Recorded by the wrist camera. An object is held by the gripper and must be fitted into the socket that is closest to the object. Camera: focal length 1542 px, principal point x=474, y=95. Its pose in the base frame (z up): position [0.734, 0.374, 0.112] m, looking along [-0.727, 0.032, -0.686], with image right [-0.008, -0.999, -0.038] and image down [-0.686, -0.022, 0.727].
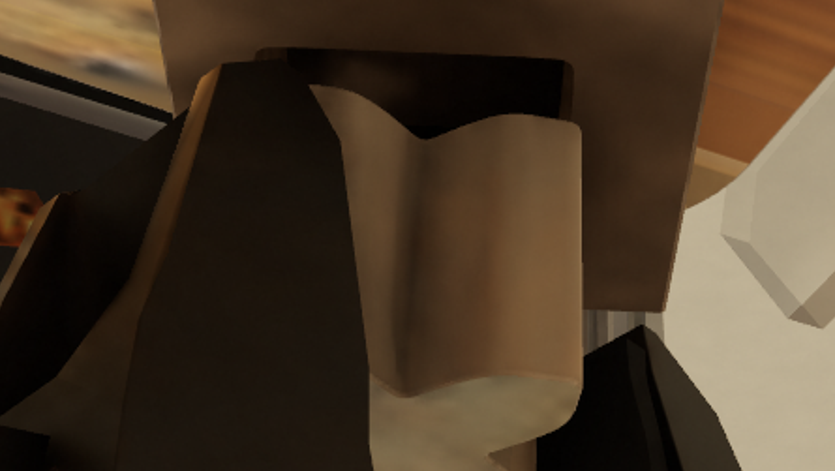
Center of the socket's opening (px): x=414, y=155
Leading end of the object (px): x=411, y=190
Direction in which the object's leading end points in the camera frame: [0.04, -0.74, 0.67]
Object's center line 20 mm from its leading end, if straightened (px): x=394, y=390
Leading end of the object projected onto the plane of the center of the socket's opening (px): x=413, y=171
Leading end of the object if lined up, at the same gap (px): x=413, y=174
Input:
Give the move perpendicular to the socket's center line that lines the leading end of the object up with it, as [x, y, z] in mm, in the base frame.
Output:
[2.1, -0.2, 0.0]
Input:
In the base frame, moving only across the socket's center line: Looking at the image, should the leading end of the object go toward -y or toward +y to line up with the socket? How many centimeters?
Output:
-y, 0.02 cm
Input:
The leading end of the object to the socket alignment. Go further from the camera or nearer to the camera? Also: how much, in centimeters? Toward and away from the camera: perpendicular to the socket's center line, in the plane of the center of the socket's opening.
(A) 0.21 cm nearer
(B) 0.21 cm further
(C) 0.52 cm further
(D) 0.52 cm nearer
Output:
A
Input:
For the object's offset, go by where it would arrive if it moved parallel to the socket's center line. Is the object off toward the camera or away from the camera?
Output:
away from the camera
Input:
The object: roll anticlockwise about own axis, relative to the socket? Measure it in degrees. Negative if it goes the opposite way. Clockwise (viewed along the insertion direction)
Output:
-8
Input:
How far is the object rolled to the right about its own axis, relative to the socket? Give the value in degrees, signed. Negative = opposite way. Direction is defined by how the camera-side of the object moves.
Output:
8
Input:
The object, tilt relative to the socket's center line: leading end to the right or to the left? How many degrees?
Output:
0°
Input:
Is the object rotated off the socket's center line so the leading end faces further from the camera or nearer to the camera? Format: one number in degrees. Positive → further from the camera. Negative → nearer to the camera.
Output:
-1
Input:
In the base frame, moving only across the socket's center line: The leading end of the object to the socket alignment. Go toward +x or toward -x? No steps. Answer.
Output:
+x
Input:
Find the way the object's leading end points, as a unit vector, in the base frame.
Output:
[0.03, 0.00, -1.00]
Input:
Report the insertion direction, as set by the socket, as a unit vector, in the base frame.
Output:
[0.00, 0.00, -1.00]
